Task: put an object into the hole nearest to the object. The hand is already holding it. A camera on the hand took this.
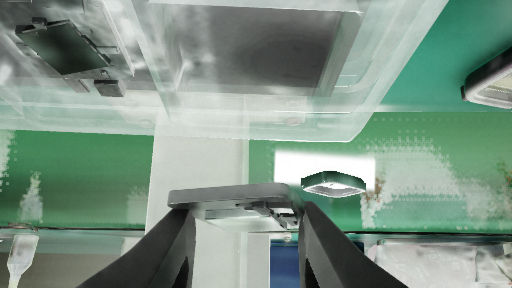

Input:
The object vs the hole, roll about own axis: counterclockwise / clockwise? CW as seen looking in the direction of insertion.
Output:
Counterclockwise
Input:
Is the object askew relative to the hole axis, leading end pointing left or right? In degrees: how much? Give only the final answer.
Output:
1° left
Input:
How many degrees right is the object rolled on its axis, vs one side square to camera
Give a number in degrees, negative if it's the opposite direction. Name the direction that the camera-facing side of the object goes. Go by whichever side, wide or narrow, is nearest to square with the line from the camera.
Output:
-20
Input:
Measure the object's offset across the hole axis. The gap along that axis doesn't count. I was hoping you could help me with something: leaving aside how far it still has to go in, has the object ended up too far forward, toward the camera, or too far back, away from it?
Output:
back
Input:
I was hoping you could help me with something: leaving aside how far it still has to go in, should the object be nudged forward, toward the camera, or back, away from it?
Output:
forward
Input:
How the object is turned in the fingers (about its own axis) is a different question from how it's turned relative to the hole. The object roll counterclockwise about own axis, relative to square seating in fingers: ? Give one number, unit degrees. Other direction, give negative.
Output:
20
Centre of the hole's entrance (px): (253, 81)
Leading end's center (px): (250, 204)
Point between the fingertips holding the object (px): (247, 218)
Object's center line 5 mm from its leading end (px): (249, 223)
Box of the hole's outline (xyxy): [150, 4, 364, 128]
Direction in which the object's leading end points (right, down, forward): [0.01, -0.94, 0.35]
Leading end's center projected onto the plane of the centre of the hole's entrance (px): (253, 86)
